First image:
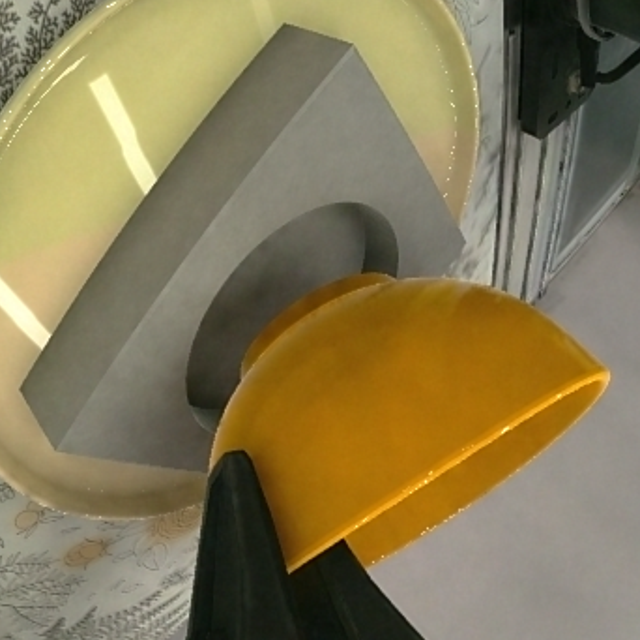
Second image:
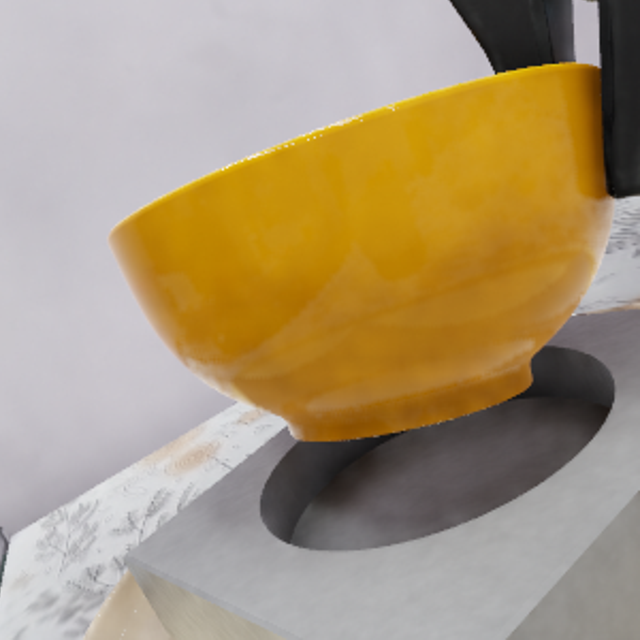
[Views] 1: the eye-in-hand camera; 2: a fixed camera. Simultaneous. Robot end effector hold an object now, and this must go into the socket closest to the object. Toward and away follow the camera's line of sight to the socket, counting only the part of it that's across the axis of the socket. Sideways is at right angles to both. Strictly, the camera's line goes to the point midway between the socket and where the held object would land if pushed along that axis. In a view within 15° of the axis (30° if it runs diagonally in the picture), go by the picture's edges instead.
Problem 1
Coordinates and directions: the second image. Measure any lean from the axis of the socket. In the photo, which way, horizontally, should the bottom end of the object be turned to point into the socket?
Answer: Right
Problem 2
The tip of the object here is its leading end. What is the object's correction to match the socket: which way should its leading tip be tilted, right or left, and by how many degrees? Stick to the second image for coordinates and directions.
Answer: Right, 11 degrees
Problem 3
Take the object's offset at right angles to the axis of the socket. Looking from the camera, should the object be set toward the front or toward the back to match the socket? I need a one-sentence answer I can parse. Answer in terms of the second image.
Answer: It should be set toward the back.
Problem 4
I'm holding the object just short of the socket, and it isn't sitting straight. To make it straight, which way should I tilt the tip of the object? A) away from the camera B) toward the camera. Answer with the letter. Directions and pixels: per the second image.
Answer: A
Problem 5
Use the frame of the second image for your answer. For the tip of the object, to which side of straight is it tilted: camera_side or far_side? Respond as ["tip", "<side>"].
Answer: ["tip", "camera_side"]
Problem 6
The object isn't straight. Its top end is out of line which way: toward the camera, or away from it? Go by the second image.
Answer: away
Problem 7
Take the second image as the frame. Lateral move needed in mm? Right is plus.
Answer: -1.0 mm
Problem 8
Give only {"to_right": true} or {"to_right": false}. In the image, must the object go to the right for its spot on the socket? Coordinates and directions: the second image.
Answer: {"to_right": false}
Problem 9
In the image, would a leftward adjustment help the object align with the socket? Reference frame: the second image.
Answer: Yes
